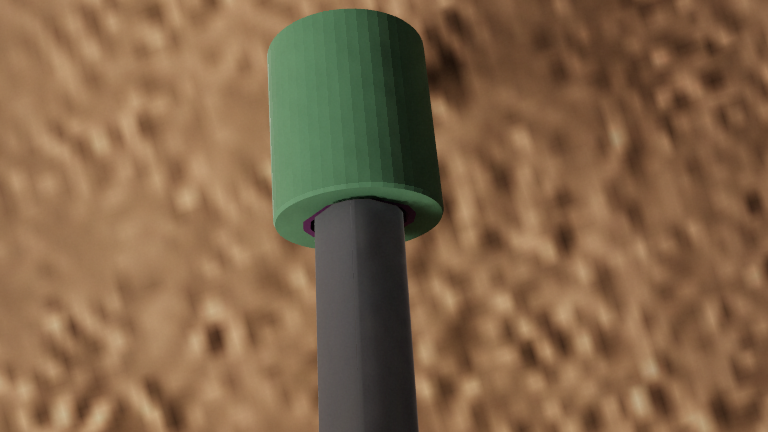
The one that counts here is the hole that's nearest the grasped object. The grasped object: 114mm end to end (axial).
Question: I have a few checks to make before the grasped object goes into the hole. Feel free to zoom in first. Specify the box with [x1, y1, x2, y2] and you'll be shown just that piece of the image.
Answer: [130, 42, 520, 432]
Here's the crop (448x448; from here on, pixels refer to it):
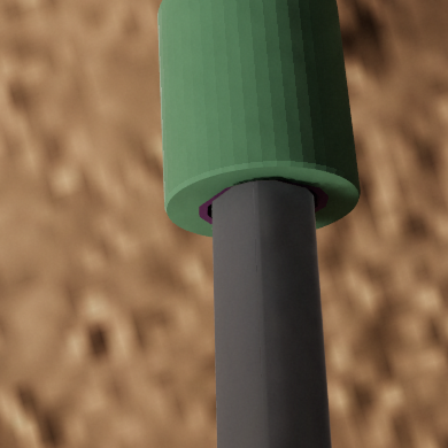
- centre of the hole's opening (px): (263, 206)
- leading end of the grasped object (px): (262, 203)
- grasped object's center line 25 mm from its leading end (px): (272, 409)
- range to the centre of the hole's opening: 11.4 cm
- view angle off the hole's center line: 68 degrees
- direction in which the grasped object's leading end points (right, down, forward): [-0.06, -0.91, 0.42]
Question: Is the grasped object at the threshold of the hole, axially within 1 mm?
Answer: yes
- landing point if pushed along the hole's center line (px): (262, 197)
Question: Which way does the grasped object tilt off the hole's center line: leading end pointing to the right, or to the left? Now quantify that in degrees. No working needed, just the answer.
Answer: right, 2 degrees
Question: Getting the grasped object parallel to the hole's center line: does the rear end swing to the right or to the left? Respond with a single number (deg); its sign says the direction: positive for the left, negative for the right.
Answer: -2
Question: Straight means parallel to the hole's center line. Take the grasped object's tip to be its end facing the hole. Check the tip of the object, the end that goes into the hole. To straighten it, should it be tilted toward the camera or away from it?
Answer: Toward the camera
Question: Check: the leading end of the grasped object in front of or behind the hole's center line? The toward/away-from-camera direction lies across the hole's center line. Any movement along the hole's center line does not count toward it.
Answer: in front
